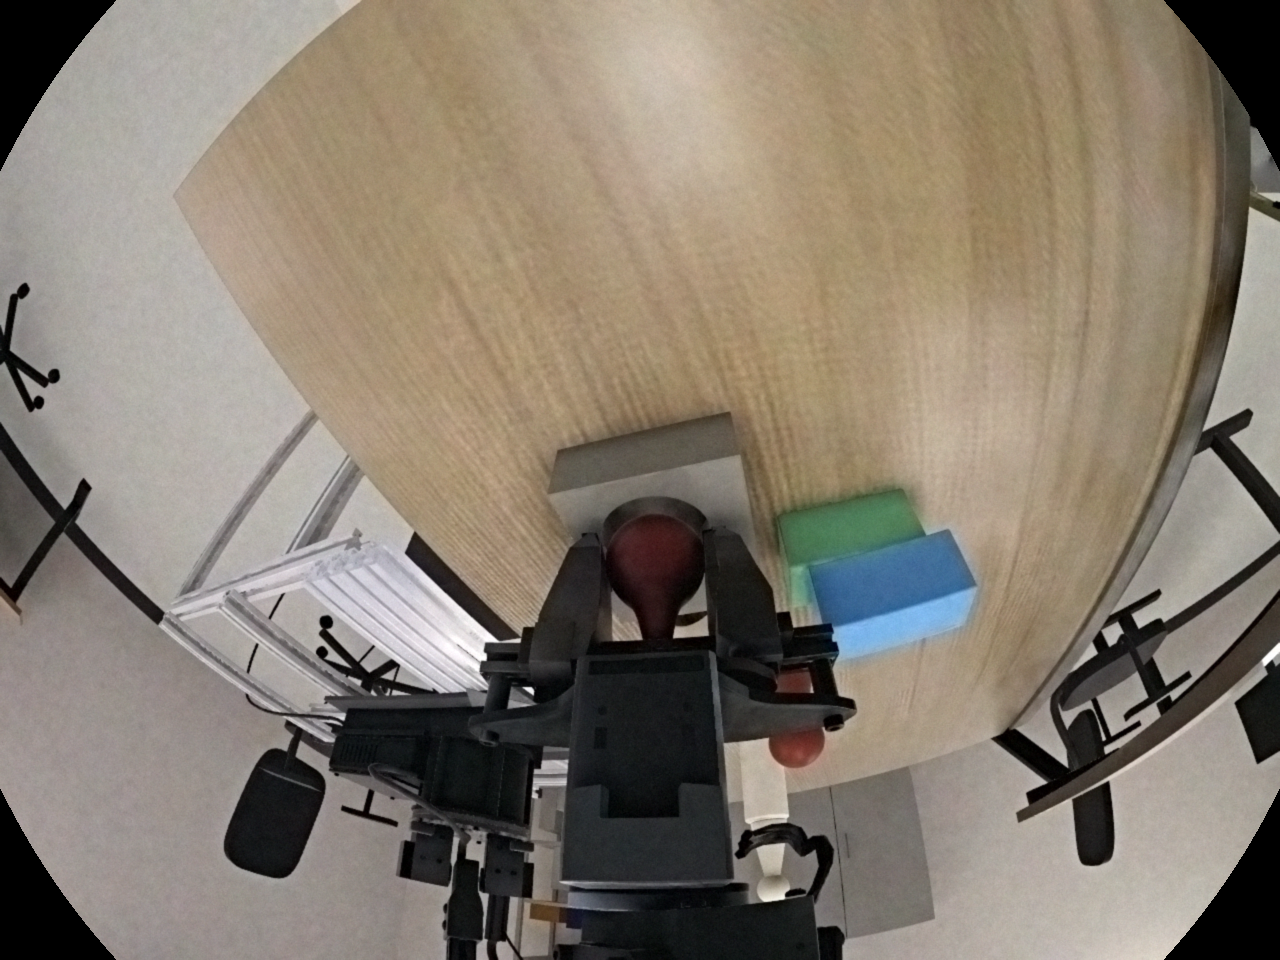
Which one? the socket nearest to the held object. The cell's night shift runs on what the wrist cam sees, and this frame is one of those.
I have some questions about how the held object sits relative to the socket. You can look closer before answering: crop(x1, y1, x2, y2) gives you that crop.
crop(560, 480, 780, 700)
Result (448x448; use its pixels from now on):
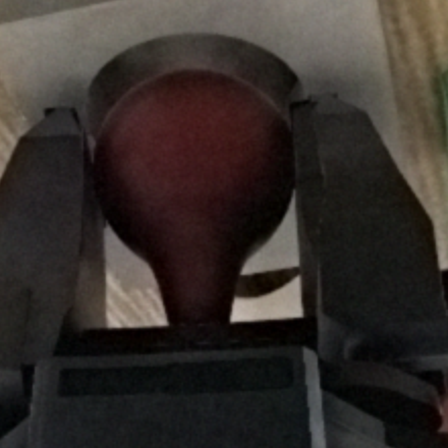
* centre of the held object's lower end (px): [193, 129]
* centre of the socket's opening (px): [195, 114]
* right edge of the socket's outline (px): [307, 113]
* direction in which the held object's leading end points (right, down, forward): [0.00, -0.61, 0.79]
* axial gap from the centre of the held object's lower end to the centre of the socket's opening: 4.9 mm
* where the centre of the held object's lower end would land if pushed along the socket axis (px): [193, 107]
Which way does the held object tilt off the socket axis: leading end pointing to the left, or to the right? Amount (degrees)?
left, 1°
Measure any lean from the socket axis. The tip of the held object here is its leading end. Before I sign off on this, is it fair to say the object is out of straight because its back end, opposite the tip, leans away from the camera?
No
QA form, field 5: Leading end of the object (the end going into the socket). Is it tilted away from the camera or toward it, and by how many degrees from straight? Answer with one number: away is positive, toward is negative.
3°
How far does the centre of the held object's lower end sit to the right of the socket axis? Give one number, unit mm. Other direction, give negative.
-0.4
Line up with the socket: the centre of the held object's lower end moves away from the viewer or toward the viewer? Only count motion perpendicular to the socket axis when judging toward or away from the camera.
away
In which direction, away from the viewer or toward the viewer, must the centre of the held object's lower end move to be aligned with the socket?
away
